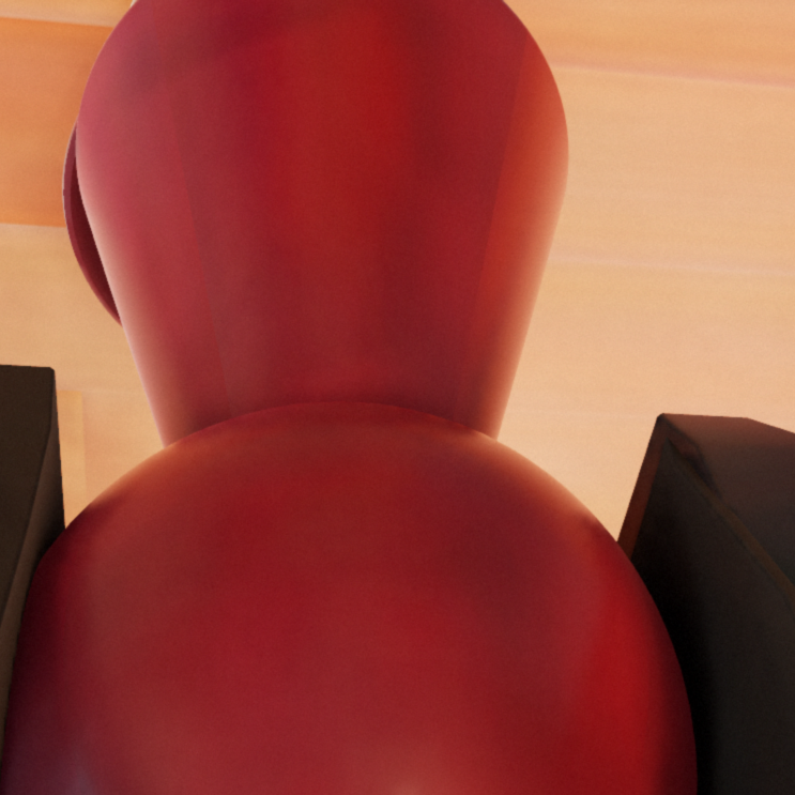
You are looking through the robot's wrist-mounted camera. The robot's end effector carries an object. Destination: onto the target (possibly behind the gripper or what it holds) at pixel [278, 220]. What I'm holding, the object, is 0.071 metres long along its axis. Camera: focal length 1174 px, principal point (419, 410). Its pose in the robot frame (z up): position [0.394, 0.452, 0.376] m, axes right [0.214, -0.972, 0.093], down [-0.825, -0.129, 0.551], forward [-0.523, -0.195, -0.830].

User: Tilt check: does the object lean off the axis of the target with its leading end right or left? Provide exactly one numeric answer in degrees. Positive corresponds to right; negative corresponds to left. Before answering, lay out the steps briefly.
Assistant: Leading end at (326, 170)
50 mm back along its center line: (339, 672)
If it were straight, that would be at (356, 592)
The difference has a component of 16.8 px left
At about 21.63 px/mm, that's 16.8 / 21.63 = 0.8 mm
Its back end leans asin(0.8 / 50) = 1° that way, so its leading end points right
=> 1

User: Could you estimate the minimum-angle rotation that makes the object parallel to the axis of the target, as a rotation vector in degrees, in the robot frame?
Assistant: [0, 6, 0]

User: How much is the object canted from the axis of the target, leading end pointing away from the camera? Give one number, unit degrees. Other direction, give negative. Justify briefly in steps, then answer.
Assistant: Leading end at (326, 170)
50 mm back along its center line: (339, 672)
If it were straight, that would be at (356, 592)
The difference has a component of 83.3 px away from the camera
At about 15.76 px/mm, that's 83.3 / 15.76 = 5.3 mm
Its back end leans asin(5.3 / 50) = 6° that way, so its leading end points toward the camera
=> -6

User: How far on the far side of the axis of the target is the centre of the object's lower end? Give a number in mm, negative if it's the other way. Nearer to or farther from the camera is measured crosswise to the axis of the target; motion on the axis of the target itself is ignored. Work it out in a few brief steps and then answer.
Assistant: Leading end at (326, 170), target at (278, 220)
Gap along the axis ≈ 15.6 mm
Pushed straight on, it lands at (321, 105)
Its miss has a component of 114.7 px toward the camera
Scale that way ≈ 10.12 px/mm
Offset = 114.7 / 10.12 = 11.3 mm
=> -11.3

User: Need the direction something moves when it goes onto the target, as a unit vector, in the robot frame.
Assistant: [0.00, 0.00, -1.00]

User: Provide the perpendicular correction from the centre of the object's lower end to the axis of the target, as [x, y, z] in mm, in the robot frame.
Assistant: [-11.9, 2.2, 0.0]
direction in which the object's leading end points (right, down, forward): [-0.07, -0.64, 0.77]
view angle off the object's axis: 28 deg
